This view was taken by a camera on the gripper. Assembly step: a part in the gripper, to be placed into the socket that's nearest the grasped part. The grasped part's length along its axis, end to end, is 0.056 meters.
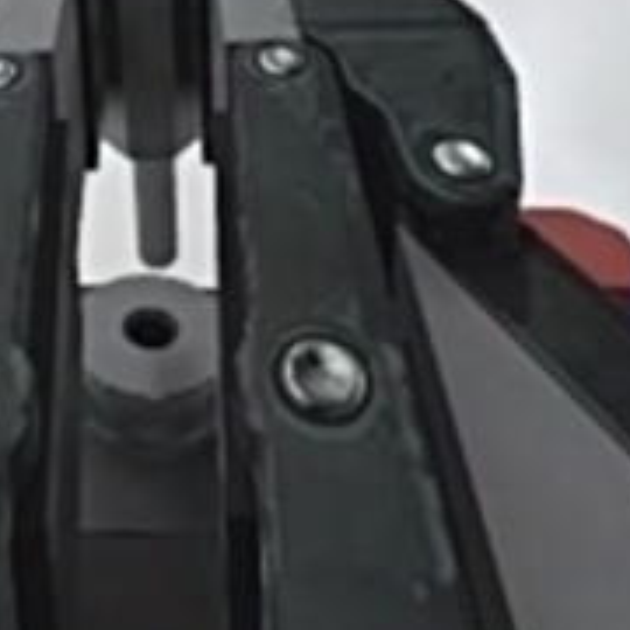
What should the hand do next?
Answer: Swing the part's top 4° right and 18° to the far side, pivoting on its bottom. Shift the part 0.5 mm left and 2.7 mm to the far side. Then slide it straight in.

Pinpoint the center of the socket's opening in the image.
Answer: x=150, y=328

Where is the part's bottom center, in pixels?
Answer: x=158, y=255

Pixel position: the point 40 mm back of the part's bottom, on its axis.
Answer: x=147, y=31

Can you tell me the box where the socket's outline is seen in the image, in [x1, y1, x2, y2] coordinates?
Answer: [126, 310, 175, 347]

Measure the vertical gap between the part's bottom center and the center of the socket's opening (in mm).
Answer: 13.4 mm

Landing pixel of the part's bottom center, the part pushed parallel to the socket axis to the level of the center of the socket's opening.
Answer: x=153, y=342
